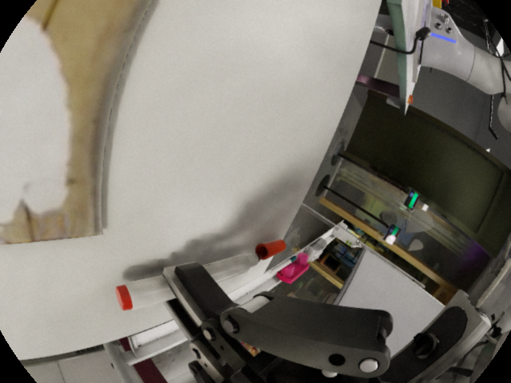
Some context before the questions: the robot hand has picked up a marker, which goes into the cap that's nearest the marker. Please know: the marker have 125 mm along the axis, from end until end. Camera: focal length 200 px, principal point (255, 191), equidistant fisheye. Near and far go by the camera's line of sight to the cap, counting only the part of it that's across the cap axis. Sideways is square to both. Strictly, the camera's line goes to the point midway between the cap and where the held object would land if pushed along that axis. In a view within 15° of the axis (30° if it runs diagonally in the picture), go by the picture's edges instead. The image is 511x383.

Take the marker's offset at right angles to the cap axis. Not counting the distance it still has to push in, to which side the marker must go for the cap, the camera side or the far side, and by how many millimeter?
To the far side, 4.3 mm.
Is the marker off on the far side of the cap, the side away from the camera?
No
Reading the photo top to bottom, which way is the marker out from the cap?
Toward the bottom
